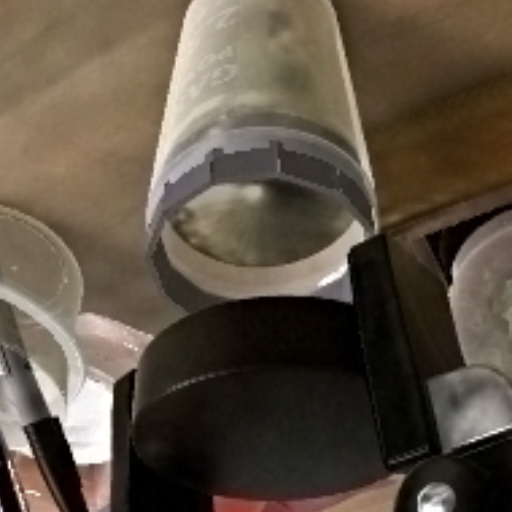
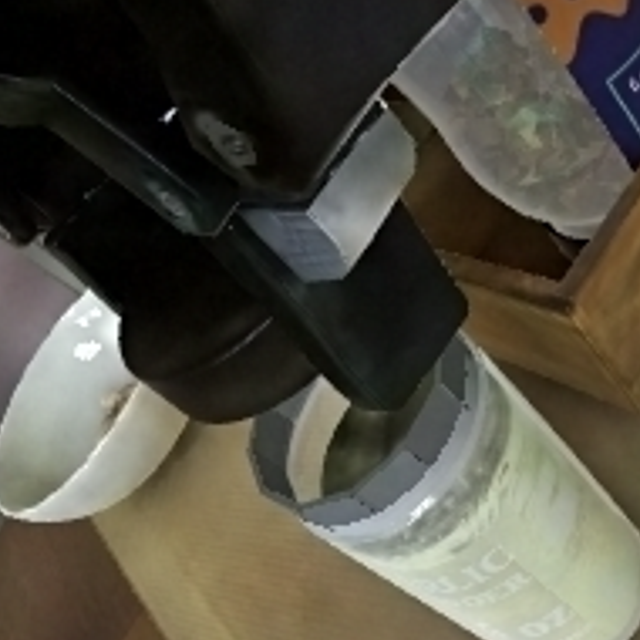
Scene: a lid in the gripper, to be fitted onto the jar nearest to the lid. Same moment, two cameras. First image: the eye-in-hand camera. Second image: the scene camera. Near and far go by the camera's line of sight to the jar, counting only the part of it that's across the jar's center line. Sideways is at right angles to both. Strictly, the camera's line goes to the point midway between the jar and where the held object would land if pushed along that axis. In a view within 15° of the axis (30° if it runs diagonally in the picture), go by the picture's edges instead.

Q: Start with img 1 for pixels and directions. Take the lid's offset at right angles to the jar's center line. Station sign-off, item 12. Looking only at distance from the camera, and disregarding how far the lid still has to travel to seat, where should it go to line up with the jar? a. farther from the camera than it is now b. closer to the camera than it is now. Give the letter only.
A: b

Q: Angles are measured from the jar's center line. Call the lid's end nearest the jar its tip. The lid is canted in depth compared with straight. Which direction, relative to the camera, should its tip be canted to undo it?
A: Away from the camera

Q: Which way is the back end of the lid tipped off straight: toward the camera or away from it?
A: The back end is tipped away from the camera.

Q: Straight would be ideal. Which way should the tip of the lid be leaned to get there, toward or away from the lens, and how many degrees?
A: Away from the lens, 3°

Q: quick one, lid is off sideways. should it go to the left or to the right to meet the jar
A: to the left

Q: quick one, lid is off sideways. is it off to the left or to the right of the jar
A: to the right
